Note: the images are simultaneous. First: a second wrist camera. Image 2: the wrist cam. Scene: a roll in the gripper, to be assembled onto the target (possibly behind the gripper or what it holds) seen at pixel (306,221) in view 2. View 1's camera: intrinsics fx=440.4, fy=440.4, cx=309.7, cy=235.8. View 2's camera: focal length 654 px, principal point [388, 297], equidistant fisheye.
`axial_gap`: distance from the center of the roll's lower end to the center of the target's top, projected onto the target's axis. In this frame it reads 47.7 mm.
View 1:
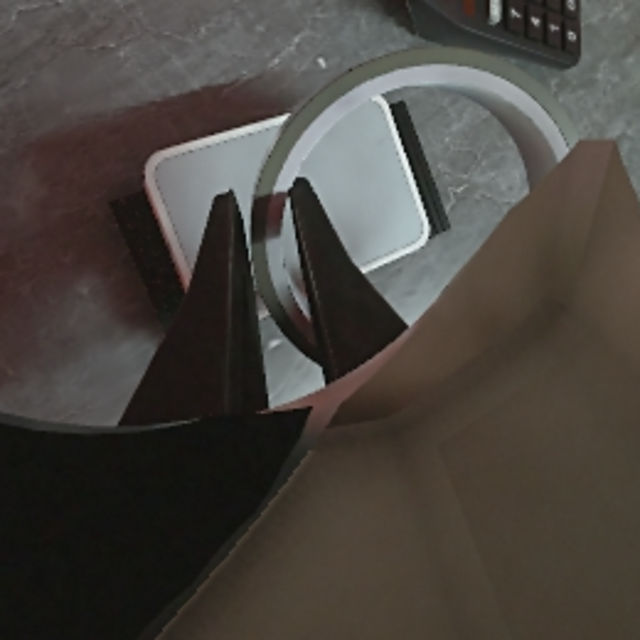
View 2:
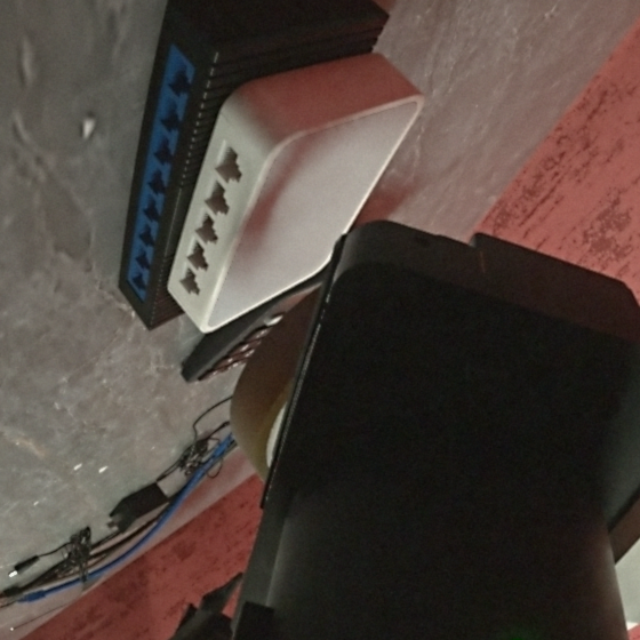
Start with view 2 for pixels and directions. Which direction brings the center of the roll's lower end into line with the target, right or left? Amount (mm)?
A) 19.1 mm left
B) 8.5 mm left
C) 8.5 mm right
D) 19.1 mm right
D

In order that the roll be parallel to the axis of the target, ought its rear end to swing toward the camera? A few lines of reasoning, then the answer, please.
If it were straight, the roll would be seen about 82° from end-on
It's seen about 60° from end-on
Its rear end leans 82 - 60 = 22° toward the camera, so its leading end points away from the camera
Final answer: no
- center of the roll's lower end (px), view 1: [406, 221]
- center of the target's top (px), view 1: [302, 203]
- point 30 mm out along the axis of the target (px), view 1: [331, 193]
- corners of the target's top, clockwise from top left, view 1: [133, 155], [383, 84], [436, 242], [207, 344]
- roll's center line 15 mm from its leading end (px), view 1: [426, 235]
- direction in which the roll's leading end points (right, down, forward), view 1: [-0.12, -0.28, 0.95]
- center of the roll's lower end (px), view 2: [354, 364]
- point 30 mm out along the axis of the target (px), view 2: [363, 285]
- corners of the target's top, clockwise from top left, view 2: [275, 138], [436, 89], [325, 269], [196, 340]
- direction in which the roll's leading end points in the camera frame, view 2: [-0.59, -0.61, 0.53]
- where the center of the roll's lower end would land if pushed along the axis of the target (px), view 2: [264, 257]
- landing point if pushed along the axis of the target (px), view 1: [341, 230]
